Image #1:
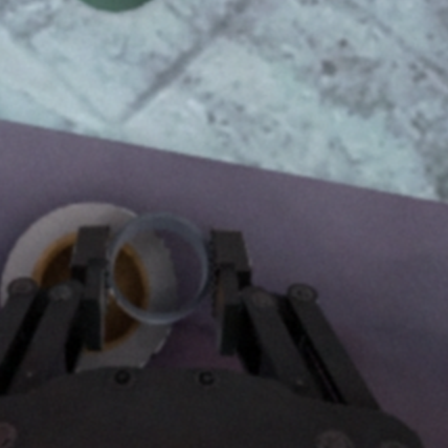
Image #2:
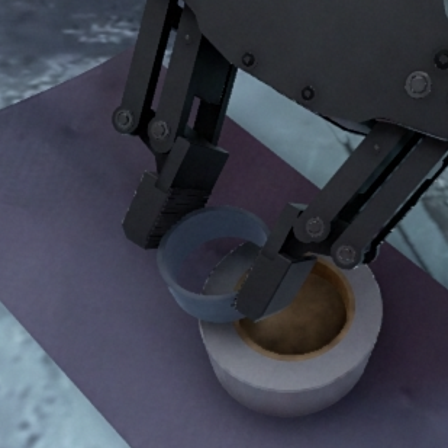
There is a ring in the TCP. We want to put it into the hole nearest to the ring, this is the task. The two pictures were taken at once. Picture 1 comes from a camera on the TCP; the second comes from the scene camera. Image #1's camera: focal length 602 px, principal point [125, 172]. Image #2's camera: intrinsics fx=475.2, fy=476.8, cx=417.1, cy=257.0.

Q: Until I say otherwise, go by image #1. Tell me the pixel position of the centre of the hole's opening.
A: [89, 290]

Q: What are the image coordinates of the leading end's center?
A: [157, 272]

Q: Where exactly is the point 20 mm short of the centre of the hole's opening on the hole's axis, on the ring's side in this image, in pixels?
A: [82, 285]

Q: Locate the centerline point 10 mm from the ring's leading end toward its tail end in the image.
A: [159, 266]

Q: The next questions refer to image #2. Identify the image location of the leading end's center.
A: [226, 275]

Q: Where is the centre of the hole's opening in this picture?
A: [294, 303]

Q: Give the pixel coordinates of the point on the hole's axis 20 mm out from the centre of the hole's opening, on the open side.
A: [295, 269]

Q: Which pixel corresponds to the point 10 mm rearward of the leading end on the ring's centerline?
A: [220, 258]

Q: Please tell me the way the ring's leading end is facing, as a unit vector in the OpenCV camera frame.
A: [-0.18, 0.49, 0.85]

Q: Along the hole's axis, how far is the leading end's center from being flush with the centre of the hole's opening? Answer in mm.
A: 3.1 mm

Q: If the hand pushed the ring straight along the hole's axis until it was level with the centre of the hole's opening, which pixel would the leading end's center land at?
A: [227, 280]

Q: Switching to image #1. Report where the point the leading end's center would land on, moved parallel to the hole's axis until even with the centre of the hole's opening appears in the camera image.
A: [157, 273]

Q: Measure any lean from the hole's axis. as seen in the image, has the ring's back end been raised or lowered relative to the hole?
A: it's been raised.

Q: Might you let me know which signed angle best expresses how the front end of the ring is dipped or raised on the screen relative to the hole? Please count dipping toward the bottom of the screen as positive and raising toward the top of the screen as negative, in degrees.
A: +4°

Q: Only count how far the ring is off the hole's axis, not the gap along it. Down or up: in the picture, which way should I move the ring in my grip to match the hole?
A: down

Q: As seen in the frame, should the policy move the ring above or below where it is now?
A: Below

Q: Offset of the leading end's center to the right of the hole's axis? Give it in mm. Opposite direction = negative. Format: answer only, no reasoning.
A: 20.5
